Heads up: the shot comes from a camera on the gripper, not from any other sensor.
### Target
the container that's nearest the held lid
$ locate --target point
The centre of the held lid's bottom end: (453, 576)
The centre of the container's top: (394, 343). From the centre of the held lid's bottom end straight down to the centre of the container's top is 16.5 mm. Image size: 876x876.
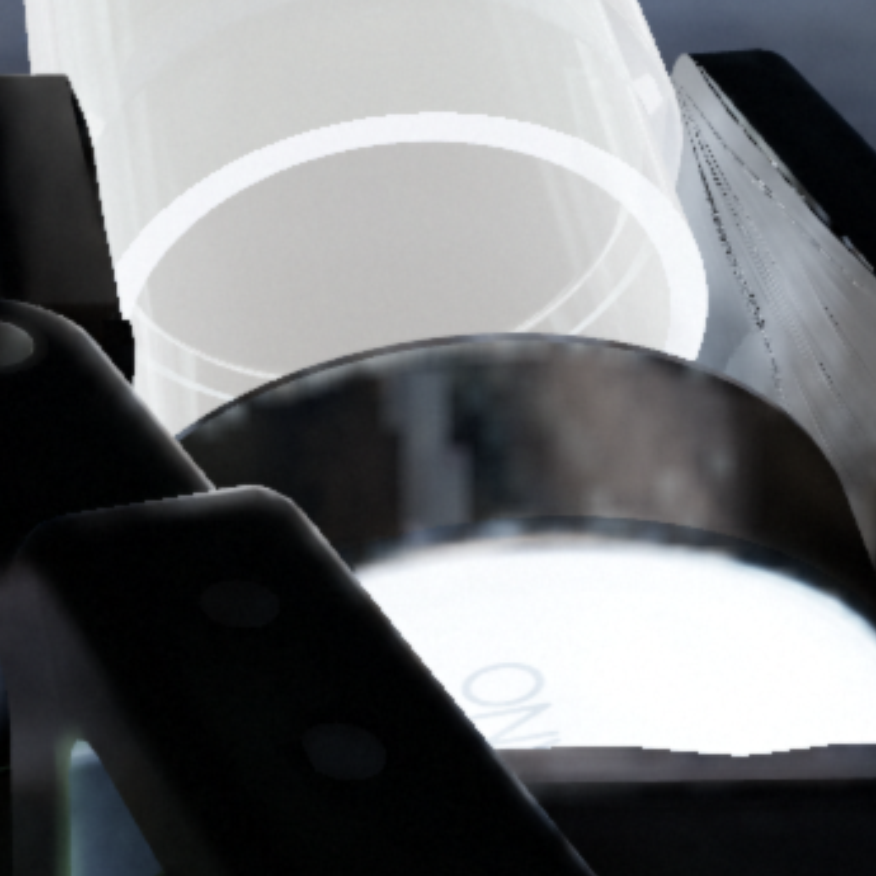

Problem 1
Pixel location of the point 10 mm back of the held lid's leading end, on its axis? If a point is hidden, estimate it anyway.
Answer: (487, 728)

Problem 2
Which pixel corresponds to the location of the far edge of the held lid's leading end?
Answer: (498, 774)

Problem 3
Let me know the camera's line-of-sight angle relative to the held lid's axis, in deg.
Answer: 56°

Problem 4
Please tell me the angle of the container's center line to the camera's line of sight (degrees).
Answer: 47°

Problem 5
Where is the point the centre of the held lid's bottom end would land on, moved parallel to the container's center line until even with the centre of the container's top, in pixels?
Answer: (405, 370)

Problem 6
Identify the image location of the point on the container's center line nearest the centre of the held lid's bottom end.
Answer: (442, 549)

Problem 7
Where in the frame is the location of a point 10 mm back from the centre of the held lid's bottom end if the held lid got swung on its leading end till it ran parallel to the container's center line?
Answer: (486, 721)

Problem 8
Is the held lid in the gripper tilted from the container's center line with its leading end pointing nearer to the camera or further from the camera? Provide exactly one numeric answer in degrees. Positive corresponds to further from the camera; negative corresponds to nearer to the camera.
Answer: -4

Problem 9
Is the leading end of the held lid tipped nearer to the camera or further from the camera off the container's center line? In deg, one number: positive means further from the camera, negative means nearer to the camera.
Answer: -4

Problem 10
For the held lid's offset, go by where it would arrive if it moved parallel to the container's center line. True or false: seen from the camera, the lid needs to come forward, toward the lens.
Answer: True
